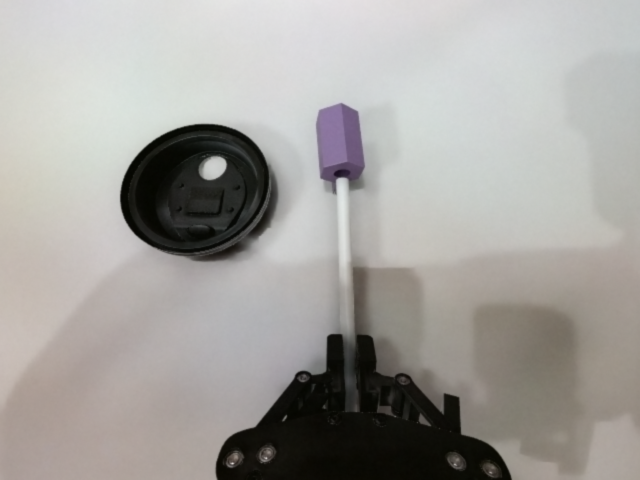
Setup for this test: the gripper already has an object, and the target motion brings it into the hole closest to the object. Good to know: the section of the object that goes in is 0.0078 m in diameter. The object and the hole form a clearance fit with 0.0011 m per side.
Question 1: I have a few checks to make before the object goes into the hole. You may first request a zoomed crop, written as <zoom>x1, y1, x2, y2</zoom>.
<zoom>290, 150, 390, 250</zoom>
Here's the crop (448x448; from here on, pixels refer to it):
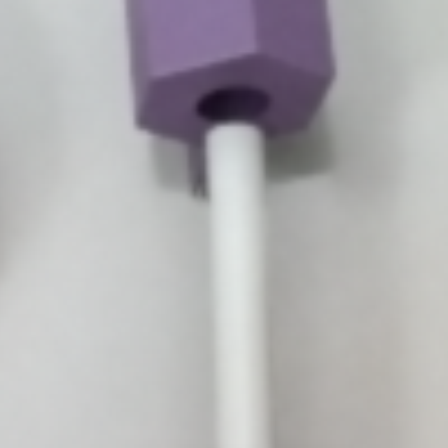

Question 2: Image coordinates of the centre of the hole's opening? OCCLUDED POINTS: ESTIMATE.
[233, 105]

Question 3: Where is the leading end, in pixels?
[234, 136]

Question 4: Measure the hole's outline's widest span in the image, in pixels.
76 px

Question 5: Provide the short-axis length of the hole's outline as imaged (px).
35 px

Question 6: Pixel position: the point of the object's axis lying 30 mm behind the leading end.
[240, 346]

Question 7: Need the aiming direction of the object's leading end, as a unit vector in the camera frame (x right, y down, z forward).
[0.00, -0.96, 0.29]

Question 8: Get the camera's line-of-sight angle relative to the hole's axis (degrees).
63°

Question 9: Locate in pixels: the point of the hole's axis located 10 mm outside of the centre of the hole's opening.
[240, 175]

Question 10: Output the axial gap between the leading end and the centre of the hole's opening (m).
0.0010 m

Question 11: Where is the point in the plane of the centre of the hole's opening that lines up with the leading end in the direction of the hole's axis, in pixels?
[234, 129]

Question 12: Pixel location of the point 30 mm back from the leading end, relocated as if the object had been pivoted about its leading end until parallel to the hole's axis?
[255, 346]

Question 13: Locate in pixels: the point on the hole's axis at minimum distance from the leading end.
[234, 112]

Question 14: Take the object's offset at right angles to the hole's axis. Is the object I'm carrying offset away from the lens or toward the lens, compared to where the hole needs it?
It's offset away from the lens.

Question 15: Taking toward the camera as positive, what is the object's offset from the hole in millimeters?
-7.2 mm

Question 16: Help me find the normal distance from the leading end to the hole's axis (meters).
0.0072 m

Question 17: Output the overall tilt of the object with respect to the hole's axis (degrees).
4°
